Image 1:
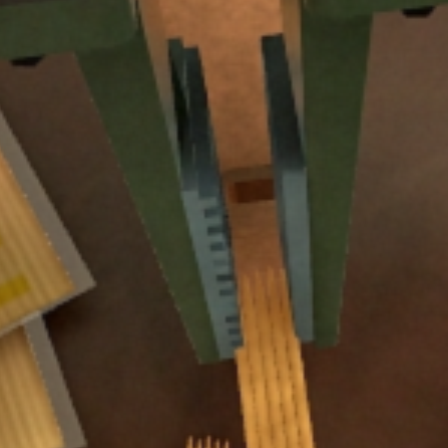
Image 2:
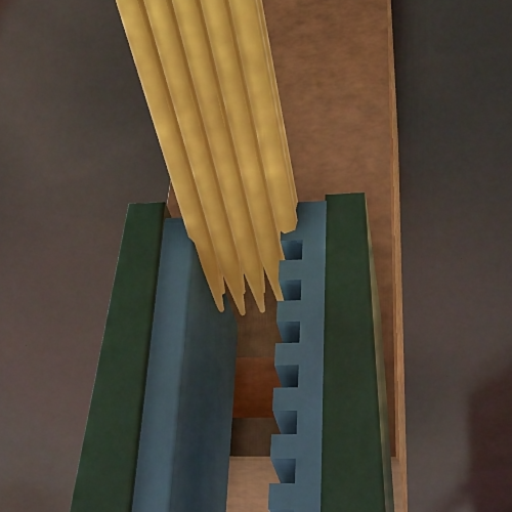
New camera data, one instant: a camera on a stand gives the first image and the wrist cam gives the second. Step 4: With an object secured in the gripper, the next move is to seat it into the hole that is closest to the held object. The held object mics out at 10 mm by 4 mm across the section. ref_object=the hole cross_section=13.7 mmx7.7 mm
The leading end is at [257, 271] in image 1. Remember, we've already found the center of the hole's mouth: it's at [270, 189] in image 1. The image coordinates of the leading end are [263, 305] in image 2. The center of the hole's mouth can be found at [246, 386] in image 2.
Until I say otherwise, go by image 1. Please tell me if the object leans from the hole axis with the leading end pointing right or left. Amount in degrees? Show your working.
Leading end at [257, 271]
20 mm back along its center line: [272, 388]
If it were straight, that would be at [271, 388]
The difference has a component of 1.2 px right
At about 6.48 px/mm, that's 1.2 / 6.48 = 0.2 mm
Its rear end leans asin(0.2 / 20) = 1° that way, so its leading end points left
=> Left, 1°

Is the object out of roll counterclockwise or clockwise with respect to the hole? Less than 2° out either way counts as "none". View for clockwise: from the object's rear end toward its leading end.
none

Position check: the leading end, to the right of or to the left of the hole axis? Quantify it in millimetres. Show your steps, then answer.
Leading end at [257, 271], hole at [270, 189]
Gap along the axis ≈ 13.9 mm
Pushed straight in, it lands at [248, 194]
Its miss has a component of 22.6 px left
Scale that way ≈ 6.07 px/mm
Offset = 22.6 / 6.07 = 3.7 mm
=> Left, 3.7 mm

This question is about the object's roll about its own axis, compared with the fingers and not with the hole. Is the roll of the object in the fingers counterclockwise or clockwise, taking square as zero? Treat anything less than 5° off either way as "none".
none

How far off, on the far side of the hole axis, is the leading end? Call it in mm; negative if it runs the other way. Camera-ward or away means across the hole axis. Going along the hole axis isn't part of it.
0.9

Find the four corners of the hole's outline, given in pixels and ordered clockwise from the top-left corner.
[226, 183], [311, 173], [311, 195], [230, 204]

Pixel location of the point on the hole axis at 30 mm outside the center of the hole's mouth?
[291, 360]

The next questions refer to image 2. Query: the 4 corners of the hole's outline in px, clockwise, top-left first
[188, 358], [309, 356], [307, 417], [181, 417]

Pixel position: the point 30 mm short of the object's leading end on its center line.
[210, 82]

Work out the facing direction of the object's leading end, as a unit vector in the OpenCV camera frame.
[0.19, 0.63, 0.76]

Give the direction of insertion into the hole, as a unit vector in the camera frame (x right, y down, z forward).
[0.18, 0.63, 0.76]

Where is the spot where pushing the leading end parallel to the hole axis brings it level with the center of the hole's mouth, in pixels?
[280, 379]
